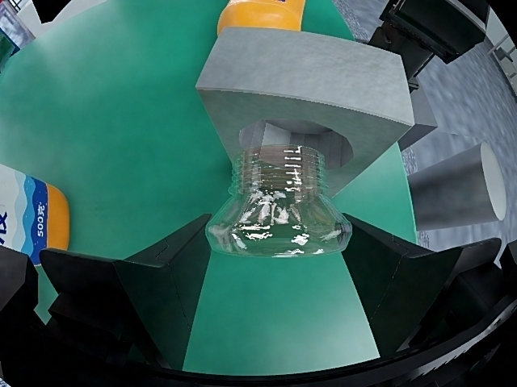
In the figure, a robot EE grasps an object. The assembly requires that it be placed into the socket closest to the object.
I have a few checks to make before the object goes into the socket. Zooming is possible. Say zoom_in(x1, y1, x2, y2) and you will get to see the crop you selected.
zoom_in(170, 70, 460, 360)
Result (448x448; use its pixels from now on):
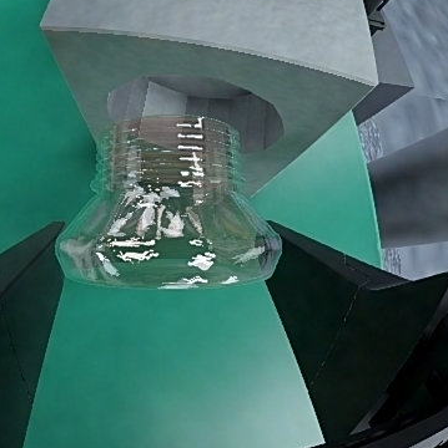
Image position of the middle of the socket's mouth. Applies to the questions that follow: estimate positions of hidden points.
[194, 123]
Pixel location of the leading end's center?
[167, 138]
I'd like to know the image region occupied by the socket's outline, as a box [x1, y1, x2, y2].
[106, 74, 283, 155]
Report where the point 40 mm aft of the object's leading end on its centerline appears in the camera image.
[168, 269]
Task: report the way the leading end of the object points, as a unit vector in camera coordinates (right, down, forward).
[0.00, -0.99, 0.15]
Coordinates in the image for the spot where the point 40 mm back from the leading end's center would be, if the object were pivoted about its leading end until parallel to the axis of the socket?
[144, 267]
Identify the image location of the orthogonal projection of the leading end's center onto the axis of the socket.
[191, 140]
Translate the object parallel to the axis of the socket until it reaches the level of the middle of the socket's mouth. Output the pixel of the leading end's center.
[170, 121]
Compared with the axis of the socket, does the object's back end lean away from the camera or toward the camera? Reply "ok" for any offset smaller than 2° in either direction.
away
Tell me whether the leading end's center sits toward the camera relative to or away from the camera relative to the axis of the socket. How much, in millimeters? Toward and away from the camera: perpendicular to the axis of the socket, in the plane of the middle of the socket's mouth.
away, 1.2 mm
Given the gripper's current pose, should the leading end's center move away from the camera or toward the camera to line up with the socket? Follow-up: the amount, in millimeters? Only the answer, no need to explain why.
toward, 1.2 mm
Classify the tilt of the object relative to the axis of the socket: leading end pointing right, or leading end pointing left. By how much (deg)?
left, 10°
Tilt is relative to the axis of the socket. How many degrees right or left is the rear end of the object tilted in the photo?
10° right.
